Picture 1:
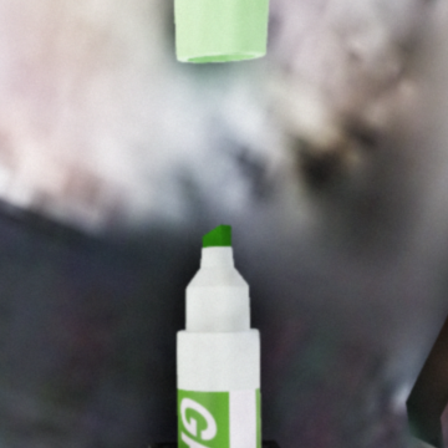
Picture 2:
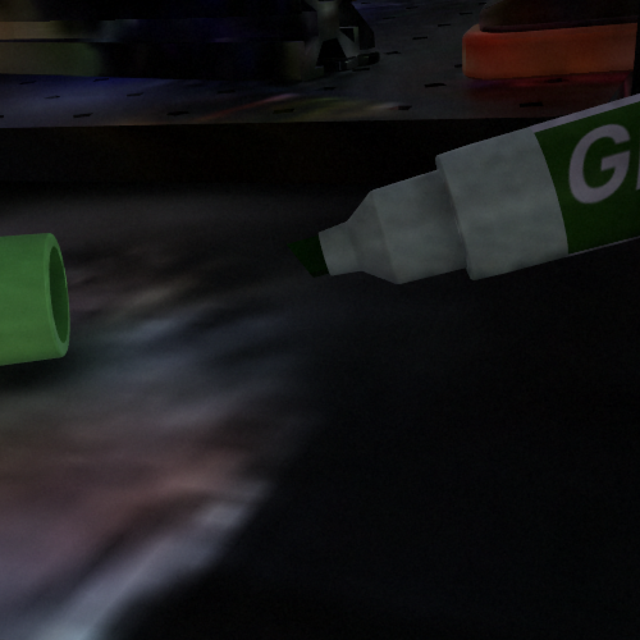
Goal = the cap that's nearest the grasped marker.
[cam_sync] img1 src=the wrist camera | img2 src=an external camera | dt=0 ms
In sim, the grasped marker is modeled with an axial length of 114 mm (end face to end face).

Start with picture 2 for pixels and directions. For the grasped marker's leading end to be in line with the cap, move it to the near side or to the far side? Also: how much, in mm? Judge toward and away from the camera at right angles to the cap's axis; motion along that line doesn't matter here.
Far side, 1.6 mm
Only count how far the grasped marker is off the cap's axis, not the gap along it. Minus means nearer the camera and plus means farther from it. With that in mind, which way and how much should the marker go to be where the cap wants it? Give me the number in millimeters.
+1.6 mm
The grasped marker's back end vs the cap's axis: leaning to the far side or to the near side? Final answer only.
Near side
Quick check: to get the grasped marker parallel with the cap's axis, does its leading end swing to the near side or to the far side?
Near side
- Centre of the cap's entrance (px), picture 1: (220, 58)
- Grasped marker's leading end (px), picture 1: (219, 225)
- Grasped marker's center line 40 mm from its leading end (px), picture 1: (221, 418)
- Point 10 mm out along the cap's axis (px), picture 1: (220, 112)
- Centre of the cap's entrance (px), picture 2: (58, 294)
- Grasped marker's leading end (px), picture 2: (291, 259)
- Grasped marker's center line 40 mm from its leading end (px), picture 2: (598, 172)
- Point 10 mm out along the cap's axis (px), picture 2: (130, 287)
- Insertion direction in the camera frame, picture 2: [-0.99, 0.11, 0.09]
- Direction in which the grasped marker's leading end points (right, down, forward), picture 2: [-0.94, 0.27, 0.22]
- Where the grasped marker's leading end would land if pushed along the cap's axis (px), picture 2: (55, 284)
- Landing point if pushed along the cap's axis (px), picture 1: (220, 57)
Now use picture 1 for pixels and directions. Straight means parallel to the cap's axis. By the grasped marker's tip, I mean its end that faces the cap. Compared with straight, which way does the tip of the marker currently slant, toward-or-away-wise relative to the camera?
Away from the camera
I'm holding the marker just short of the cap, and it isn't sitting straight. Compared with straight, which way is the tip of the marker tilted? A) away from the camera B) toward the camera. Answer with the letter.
A
